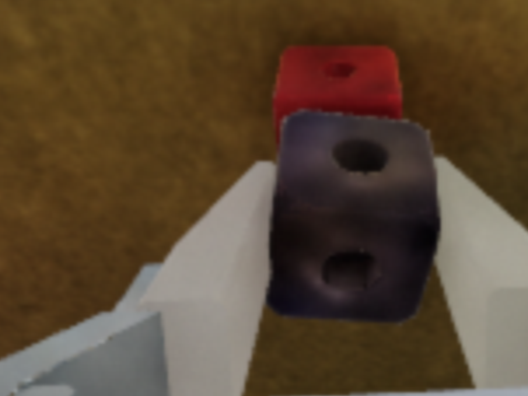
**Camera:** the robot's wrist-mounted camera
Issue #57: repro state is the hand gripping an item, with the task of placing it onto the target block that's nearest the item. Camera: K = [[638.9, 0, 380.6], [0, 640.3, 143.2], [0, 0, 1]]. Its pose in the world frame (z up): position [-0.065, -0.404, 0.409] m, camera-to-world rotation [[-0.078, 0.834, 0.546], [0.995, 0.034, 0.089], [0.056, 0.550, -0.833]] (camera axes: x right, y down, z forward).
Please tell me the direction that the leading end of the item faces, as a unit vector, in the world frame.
[-0.04, -0.01, -1.00]
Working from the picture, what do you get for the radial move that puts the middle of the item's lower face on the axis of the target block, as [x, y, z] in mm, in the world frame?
[3.8, -2.1, 0.0]
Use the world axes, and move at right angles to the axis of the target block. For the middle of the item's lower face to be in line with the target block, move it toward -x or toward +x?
+x
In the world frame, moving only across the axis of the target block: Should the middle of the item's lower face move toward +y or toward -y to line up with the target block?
-y
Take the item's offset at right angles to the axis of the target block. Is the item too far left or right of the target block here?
right
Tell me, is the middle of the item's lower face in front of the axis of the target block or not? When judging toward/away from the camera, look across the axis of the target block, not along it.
yes
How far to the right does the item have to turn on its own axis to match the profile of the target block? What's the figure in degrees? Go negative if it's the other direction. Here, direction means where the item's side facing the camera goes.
-8
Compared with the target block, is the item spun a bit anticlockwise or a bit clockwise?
clockwise
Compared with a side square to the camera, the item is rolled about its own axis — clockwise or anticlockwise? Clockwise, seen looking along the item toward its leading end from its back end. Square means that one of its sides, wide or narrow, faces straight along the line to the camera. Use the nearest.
clockwise
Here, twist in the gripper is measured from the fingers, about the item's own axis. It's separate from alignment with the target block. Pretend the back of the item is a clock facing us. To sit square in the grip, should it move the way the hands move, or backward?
It should move backward, 9°.
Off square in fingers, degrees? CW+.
+9°
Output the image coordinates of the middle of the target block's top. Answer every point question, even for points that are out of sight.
(339, 154)
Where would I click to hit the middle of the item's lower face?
(348, 168)
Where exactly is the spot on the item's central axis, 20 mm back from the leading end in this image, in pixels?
(349, 224)
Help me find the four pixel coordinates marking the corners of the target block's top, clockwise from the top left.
(274, 102), (401, 101), (396, 200), (282, 202)
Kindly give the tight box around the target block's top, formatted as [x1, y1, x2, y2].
[274, 101, 401, 202]
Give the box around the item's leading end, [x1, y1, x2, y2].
[275, 104, 427, 224]
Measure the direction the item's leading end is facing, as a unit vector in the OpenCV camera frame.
[-0.06, -0.58, 0.81]
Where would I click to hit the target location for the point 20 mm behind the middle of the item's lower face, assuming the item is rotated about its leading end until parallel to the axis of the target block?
(349, 221)
